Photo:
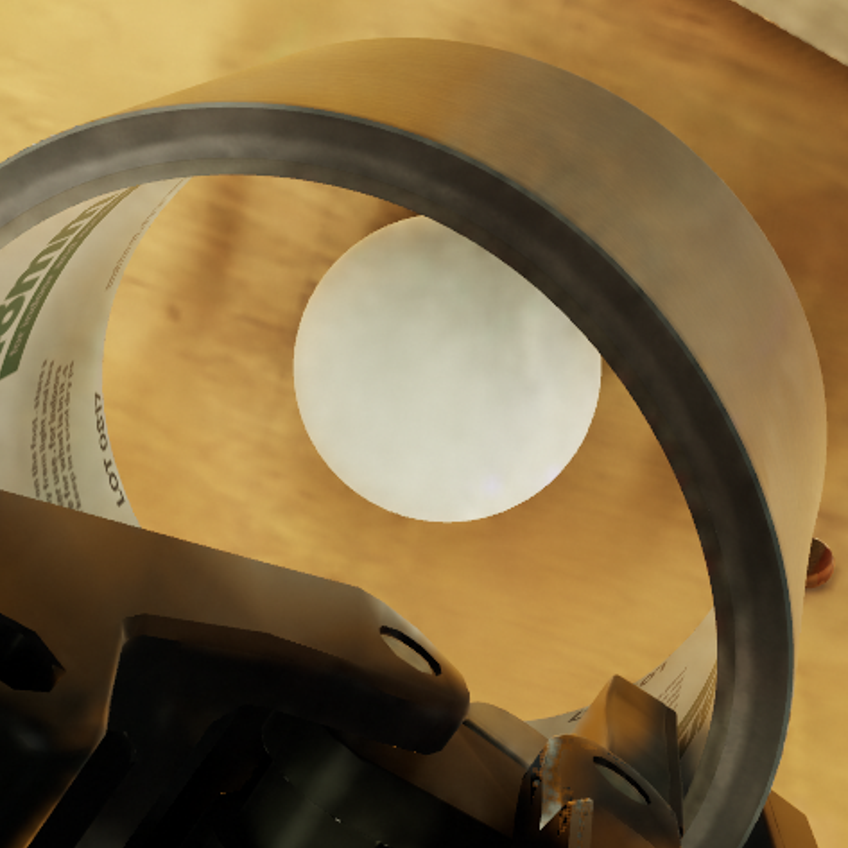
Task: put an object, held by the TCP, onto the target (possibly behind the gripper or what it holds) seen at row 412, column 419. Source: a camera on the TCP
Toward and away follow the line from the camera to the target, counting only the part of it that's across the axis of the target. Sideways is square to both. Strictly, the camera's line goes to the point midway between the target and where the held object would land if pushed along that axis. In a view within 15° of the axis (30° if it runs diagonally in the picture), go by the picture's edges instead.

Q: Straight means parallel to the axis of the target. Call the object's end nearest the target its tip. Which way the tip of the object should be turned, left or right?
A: It should be turned to the left.
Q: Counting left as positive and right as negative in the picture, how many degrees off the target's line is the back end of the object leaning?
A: 4.5°
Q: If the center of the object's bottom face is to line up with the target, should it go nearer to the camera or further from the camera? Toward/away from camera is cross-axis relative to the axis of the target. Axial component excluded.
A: Further
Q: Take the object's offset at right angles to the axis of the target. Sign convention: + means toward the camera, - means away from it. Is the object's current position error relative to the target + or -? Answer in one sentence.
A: The error is +.
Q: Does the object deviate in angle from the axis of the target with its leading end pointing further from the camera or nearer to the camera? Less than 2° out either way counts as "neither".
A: Nearer
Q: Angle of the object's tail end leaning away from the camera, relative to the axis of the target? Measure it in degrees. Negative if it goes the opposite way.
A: +4.0
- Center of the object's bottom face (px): (419, 415)
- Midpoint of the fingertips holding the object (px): (656, 821)
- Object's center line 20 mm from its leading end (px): (363, 476)
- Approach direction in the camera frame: [0.15, -0.20, 0.97]
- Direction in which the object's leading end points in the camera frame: [0.25, -0.21, 0.94]
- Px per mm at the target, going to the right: 8.4
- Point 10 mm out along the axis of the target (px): (402, 439)
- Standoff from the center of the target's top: 6 mm
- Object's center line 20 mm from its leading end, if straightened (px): (382, 474)
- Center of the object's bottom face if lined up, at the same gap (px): (409, 427)
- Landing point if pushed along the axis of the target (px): (428, 399)
